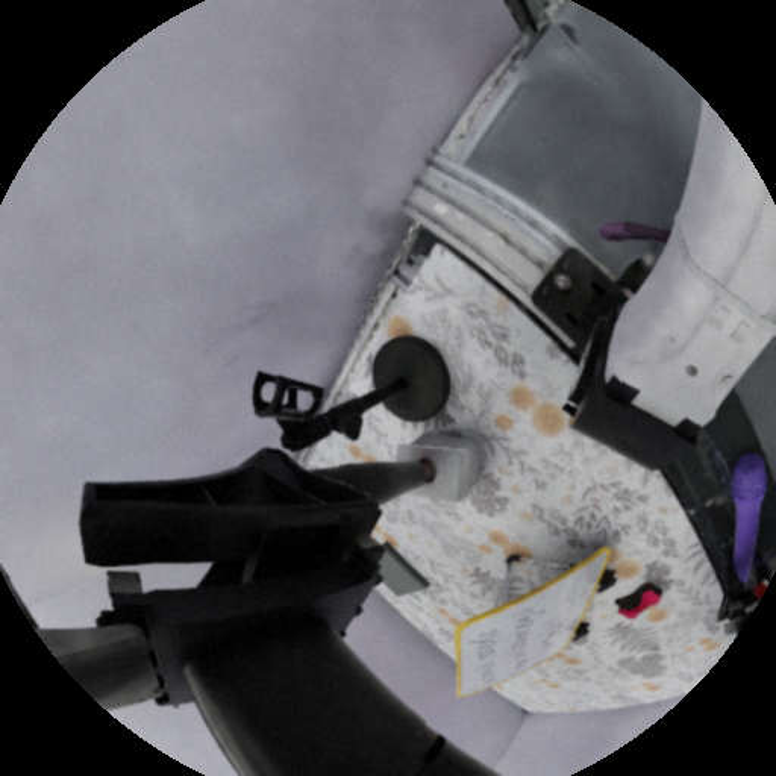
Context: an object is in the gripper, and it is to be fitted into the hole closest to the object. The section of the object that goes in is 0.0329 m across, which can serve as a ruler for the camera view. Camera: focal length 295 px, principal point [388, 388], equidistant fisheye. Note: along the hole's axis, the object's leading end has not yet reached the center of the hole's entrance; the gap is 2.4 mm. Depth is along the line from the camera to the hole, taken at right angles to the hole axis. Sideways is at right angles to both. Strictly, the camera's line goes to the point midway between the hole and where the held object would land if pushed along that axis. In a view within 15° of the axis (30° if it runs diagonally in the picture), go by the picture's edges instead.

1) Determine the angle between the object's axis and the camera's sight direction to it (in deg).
26

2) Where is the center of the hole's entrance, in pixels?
[422, 471]

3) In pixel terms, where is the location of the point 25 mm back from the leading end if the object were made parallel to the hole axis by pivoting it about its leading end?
[407, 476]

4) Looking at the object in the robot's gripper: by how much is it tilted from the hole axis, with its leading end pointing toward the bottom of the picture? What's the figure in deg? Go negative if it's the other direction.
0

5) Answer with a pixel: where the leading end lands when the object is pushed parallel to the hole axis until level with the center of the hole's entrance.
[417, 473]

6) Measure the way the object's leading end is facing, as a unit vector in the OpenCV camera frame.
[0.51, 0.14, 0.85]

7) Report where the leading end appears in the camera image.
[416, 473]

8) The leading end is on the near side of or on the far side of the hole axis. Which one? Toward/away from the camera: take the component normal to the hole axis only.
Far side

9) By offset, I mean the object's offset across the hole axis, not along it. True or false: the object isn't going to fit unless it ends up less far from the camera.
True
